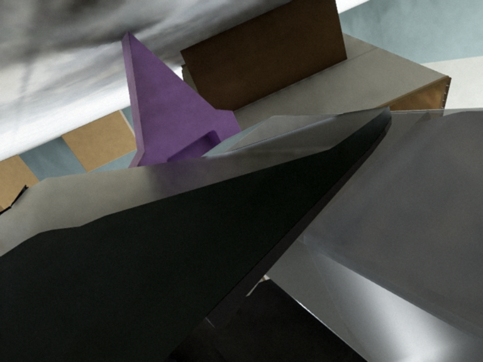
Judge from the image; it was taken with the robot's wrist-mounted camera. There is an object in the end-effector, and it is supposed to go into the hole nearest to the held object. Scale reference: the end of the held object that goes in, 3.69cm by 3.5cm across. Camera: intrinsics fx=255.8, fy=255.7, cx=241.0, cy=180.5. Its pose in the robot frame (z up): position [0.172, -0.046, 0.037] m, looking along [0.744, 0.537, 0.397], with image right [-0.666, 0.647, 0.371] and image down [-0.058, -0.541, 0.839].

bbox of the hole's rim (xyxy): [165, 128, 237, 207]
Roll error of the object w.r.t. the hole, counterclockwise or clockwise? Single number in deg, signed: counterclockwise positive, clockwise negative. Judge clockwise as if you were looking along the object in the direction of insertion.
3
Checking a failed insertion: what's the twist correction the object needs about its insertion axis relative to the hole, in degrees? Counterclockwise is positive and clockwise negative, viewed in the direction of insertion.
-3°
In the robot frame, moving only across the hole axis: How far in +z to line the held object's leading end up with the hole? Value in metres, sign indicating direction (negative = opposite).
0.0007
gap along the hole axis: 0.0222 m
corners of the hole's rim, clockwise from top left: [165, 159], [214, 128], [237, 174], [195, 207]
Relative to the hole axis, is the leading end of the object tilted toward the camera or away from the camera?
away
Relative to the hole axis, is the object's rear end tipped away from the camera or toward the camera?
toward
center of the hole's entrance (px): [204, 168]
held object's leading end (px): [218, 171]
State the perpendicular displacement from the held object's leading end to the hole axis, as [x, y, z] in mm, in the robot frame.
[-0.2, 1.9, 0.7]
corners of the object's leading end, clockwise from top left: [185, 166], [226, 137], [247, 175], [210, 204]
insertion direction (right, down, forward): [-0.59, -0.12, 0.80]
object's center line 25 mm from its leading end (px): [238, 178]
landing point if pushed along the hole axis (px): [202, 168]
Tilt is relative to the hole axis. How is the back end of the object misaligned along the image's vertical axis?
Tilted down
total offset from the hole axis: 0.0021 m
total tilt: 6°
